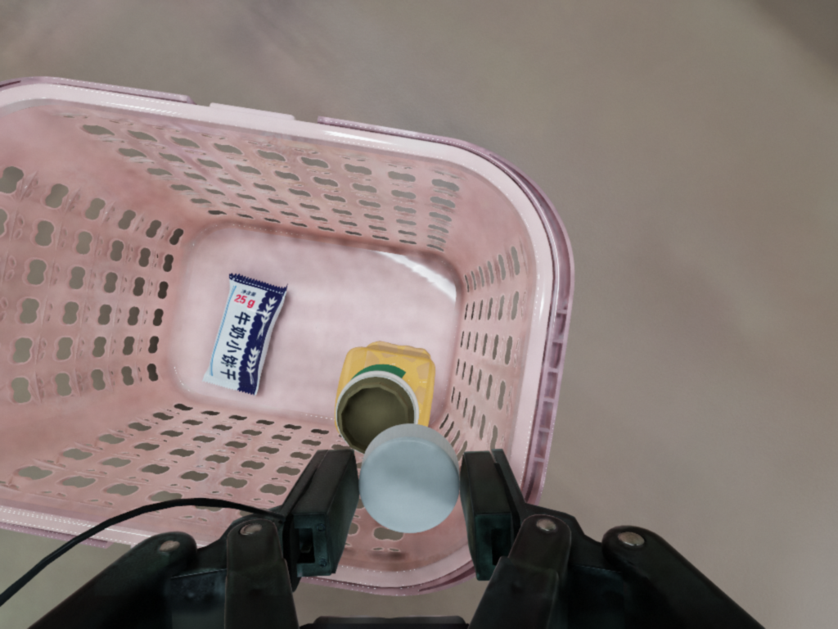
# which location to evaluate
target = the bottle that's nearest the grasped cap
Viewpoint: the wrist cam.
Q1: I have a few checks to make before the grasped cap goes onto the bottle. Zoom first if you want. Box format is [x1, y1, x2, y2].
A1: [340, 360, 570, 590]
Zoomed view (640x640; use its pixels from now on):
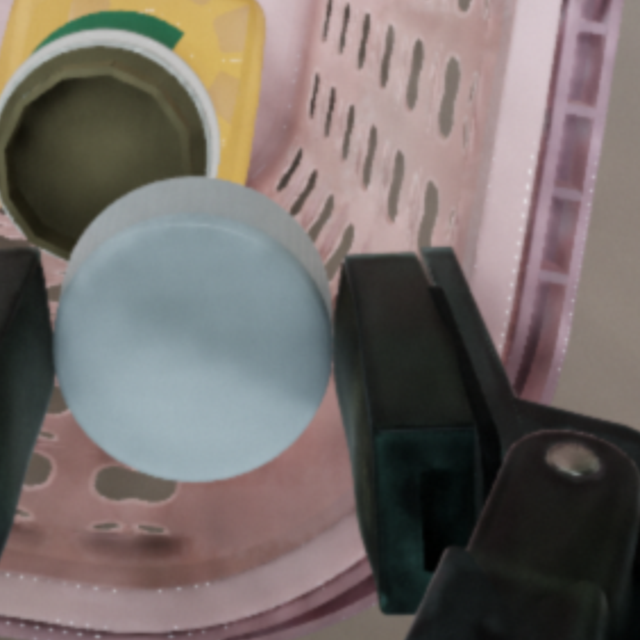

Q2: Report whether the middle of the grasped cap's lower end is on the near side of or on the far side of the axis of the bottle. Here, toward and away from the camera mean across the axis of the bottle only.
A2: Far side

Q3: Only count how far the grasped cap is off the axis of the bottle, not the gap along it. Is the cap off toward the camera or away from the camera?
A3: away from the camera

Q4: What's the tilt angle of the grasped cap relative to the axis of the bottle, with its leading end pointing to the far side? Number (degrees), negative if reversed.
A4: -8

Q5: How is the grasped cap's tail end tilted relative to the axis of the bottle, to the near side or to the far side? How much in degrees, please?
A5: Far side, 8°

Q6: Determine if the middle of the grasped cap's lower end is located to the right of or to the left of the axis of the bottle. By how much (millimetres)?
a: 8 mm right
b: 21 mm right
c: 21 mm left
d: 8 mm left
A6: b
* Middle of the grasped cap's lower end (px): (196, 306)
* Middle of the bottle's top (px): (94, 165)
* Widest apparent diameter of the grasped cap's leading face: 270 px
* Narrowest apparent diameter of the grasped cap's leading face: 256 px
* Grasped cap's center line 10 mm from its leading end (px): (193, 342)
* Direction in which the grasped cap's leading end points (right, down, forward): [0.02, -0.12, 0.99]

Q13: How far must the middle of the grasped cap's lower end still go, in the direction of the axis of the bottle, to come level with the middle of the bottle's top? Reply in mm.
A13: Hard to tell from nearly end-on: probably 11 to 32 mm. A side view would help.
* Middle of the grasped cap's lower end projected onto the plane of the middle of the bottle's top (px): (201, 250)
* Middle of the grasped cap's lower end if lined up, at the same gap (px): (71, 207)
